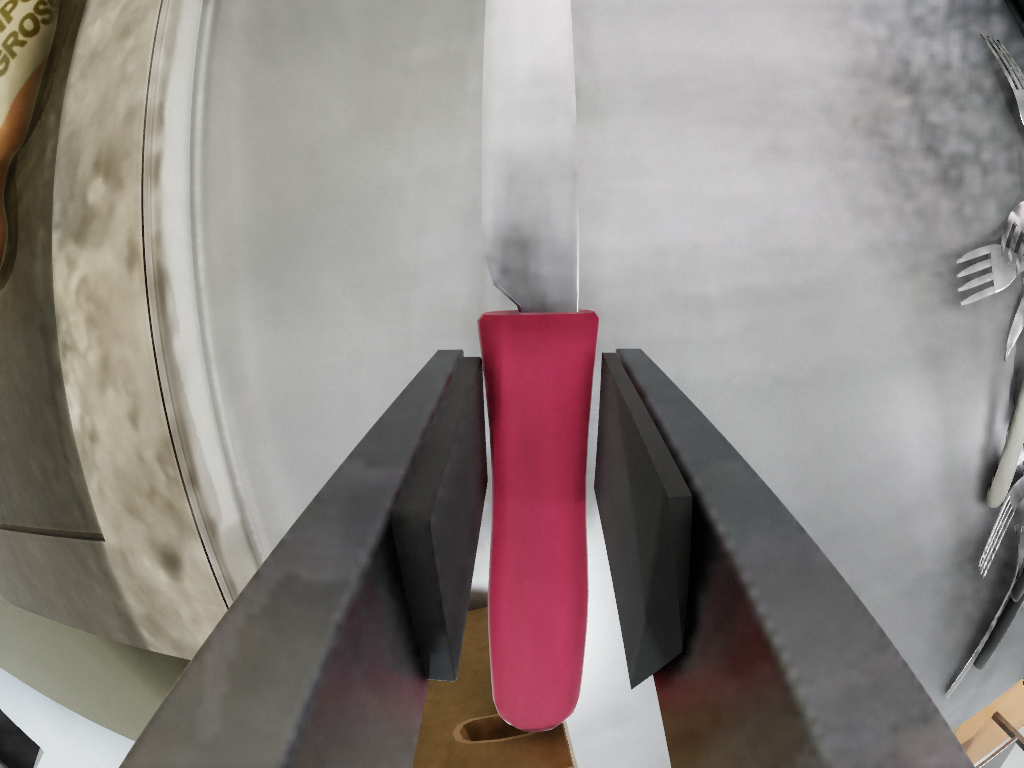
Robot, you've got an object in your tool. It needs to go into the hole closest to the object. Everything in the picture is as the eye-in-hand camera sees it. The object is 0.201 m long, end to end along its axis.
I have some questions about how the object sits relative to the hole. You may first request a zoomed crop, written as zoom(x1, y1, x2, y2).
zoom(360, 438, 690, 768)
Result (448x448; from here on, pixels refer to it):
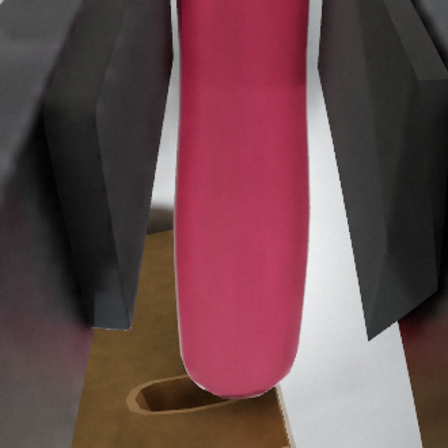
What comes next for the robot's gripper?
Tilt the object's tail end 10.3° left and 13.2° away from the camera, pivoting on its leading end. Shift the object 9.0 mm left and 7.2 mm away from the camera. Then guide it straight in.
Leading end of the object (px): (238, 389)
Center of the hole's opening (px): (189, 392)
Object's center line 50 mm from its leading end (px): (244, 199)
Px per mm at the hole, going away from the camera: 3.4
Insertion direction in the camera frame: [0.25, 0.96, 0.11]
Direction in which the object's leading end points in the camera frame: [0.02, 0.96, 0.28]
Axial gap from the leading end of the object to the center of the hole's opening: 3.5 mm
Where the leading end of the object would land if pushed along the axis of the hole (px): (243, 400)
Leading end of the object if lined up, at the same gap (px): (184, 381)
